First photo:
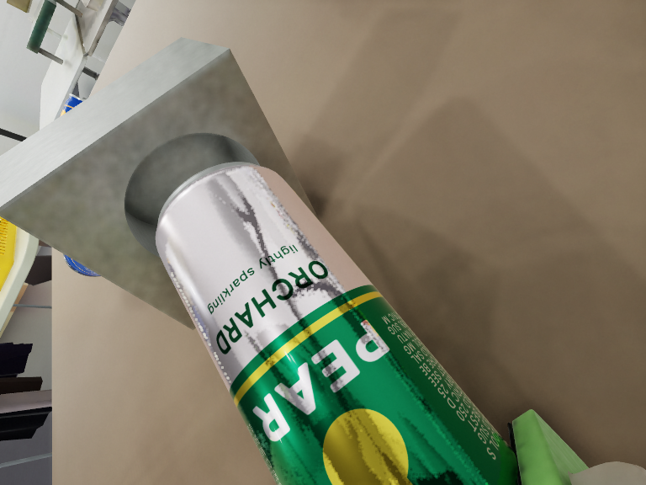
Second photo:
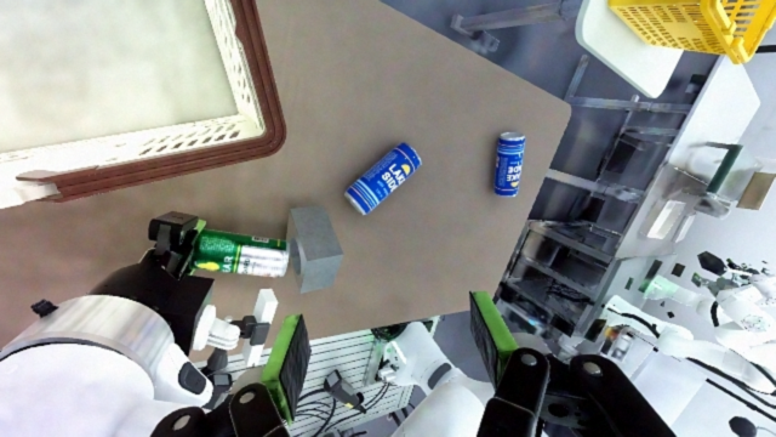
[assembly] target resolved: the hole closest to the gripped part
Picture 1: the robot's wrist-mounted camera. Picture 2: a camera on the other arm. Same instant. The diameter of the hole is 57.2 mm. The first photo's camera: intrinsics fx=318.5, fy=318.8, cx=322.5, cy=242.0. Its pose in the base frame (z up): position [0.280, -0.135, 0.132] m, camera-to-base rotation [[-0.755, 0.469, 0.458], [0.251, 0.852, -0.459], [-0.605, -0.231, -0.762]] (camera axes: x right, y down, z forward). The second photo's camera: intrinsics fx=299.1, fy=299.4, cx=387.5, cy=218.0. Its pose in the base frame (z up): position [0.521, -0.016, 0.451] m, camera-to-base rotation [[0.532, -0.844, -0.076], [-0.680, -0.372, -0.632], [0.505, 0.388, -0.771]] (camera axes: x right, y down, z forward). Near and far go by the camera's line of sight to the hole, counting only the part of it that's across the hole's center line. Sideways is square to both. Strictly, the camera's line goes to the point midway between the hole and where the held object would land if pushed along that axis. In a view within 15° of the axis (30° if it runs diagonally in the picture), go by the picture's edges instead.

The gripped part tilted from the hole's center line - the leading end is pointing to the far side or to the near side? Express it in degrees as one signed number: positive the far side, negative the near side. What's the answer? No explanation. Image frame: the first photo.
-17
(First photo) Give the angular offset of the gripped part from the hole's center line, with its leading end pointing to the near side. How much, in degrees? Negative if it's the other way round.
+17
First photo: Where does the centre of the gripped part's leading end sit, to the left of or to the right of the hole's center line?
Right
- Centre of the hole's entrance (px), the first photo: (204, 203)
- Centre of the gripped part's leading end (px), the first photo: (222, 212)
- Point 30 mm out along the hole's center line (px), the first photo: (236, 238)
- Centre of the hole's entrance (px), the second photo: (295, 256)
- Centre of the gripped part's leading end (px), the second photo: (286, 259)
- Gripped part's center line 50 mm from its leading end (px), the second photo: (249, 254)
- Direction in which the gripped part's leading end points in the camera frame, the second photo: [0.89, 0.18, 0.41]
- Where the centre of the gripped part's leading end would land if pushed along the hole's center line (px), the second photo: (295, 257)
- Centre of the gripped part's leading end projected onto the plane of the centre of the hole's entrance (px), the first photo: (209, 198)
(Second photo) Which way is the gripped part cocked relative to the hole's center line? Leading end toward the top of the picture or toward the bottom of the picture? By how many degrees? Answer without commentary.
Down, 18 deg
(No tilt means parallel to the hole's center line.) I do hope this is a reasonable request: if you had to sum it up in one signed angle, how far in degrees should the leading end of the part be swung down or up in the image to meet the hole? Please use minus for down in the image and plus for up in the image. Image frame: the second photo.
+18°
